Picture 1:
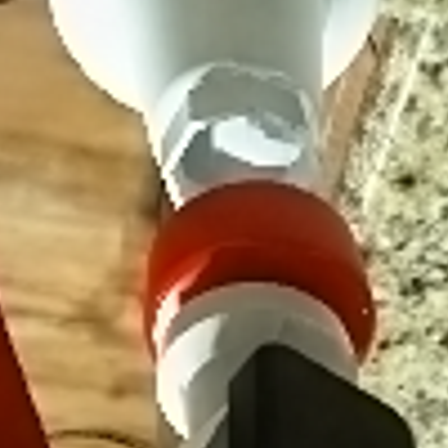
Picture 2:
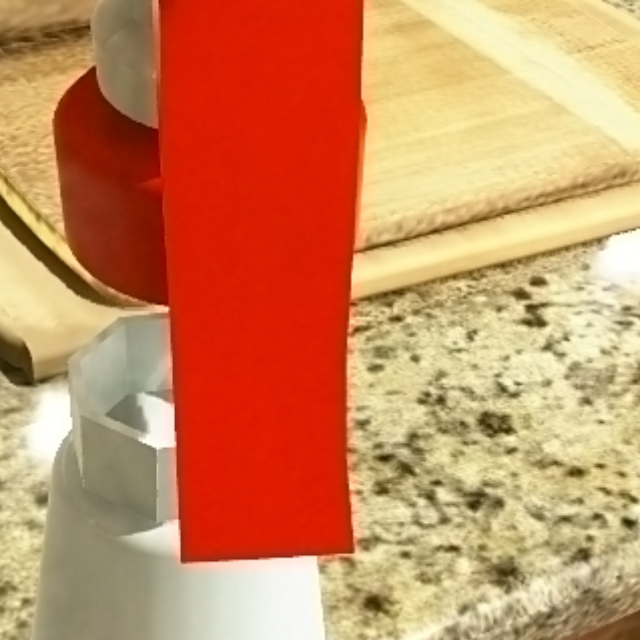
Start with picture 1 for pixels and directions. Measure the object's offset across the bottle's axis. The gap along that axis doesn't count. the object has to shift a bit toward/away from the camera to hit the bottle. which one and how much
toward, 4.7 mm
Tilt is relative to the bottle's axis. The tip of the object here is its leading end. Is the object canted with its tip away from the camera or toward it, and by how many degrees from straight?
Tip away from the camera, 5°
